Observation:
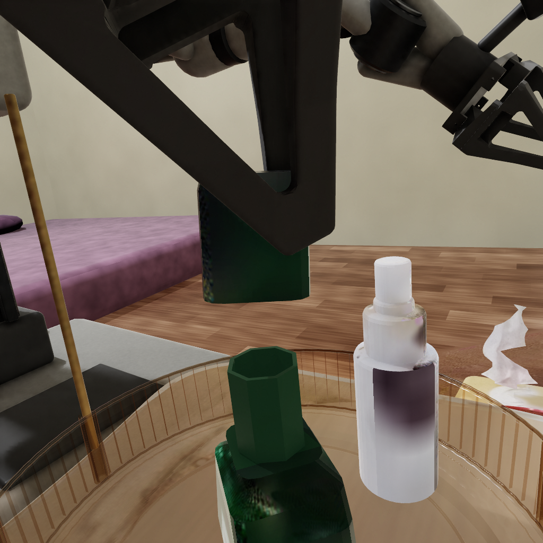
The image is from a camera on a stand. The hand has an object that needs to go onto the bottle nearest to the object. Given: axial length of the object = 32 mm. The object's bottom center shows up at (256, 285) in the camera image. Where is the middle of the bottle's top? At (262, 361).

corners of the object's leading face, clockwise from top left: (210, 274), (299, 271), (313, 299), (200, 304)
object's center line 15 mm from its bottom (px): (254, 234)
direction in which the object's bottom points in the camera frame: [0.03, 0.97, 0.25]
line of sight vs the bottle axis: 63 deg
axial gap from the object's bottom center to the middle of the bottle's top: 28.2 mm
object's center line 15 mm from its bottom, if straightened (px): (250, 234)
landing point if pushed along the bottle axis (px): (266, 373)

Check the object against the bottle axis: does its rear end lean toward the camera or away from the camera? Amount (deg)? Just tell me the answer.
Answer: away, 1 deg

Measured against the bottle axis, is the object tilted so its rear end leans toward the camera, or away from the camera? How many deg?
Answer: away, 1 deg

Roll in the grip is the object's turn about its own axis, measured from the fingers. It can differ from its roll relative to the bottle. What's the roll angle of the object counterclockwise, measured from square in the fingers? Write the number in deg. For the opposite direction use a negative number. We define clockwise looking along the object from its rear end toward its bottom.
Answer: -9

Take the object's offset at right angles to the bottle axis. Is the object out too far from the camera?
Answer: No

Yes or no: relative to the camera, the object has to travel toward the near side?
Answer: No

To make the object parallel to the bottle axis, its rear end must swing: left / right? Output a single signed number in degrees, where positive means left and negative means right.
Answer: 4

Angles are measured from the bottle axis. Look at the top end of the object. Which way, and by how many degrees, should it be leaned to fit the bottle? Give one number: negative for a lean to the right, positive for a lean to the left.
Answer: +4°
